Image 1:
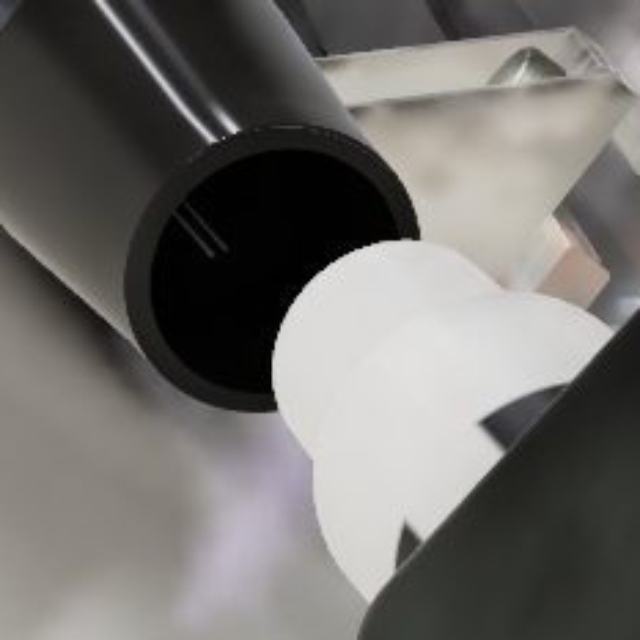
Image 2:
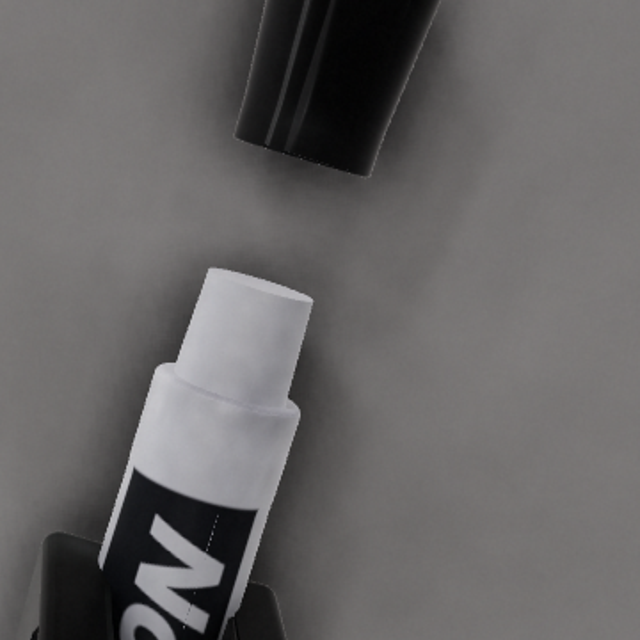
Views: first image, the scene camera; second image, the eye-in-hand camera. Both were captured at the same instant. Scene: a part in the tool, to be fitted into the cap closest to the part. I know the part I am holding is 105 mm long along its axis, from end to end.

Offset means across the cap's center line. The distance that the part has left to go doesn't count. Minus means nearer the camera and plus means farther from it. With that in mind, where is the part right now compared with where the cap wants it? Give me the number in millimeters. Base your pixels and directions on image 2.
-1.6 mm
